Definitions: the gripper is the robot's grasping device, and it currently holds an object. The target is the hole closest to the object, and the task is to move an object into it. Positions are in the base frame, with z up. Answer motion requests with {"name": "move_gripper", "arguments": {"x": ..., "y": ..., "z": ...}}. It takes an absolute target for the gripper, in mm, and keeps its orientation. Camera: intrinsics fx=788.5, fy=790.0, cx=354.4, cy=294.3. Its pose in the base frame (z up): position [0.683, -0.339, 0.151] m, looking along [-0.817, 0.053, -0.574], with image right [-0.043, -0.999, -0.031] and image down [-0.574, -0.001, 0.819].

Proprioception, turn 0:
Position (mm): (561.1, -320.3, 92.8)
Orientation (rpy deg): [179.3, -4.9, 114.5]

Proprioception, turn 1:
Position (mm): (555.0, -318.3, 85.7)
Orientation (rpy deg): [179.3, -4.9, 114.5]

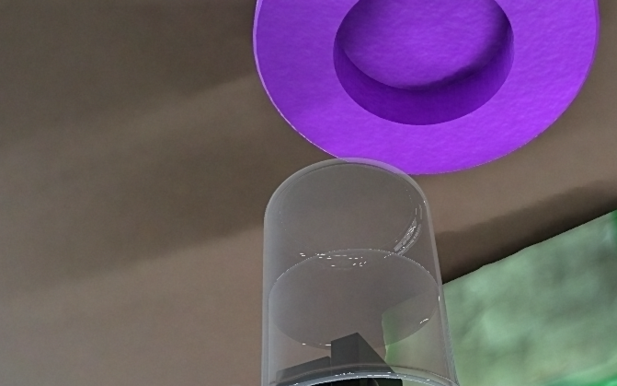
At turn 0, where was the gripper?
(561.1, -320.3, 92.8)

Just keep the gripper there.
{"name": "move_gripper", "arguments": {"x": 555.0, "y": -318.3, "z": 85.7}}

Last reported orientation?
[179.3, -4.9, 114.5]
